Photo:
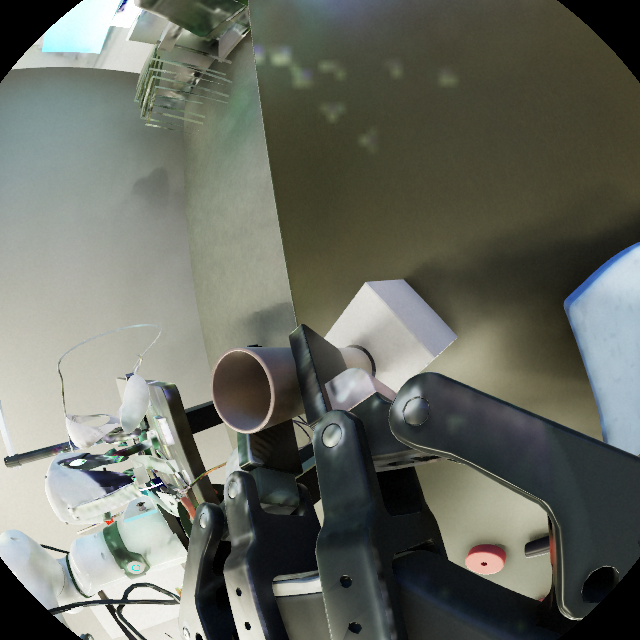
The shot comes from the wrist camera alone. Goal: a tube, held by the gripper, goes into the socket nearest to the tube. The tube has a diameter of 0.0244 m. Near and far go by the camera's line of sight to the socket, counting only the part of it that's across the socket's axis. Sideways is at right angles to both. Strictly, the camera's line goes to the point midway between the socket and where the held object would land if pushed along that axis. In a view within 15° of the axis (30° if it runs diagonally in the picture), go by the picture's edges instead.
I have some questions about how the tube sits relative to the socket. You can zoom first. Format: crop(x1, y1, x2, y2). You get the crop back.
crop(210, 280, 420, 490)
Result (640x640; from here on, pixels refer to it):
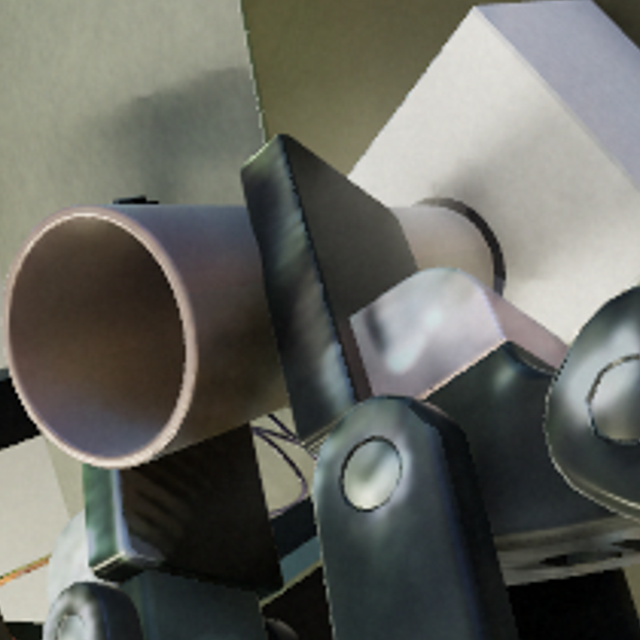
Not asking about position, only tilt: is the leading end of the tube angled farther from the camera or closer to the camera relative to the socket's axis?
Farther
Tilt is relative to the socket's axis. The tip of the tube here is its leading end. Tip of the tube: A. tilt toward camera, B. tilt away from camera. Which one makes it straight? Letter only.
A
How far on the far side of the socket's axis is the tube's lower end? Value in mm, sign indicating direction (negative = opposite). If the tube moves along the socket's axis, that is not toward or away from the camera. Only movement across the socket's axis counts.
0.3
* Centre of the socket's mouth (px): (446, 263)
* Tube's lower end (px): (430, 272)
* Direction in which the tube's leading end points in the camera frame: [0.44, 0.09, 0.89]
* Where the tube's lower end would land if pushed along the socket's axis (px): (445, 264)
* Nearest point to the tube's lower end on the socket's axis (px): (431, 271)
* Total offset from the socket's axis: 0.3 mm
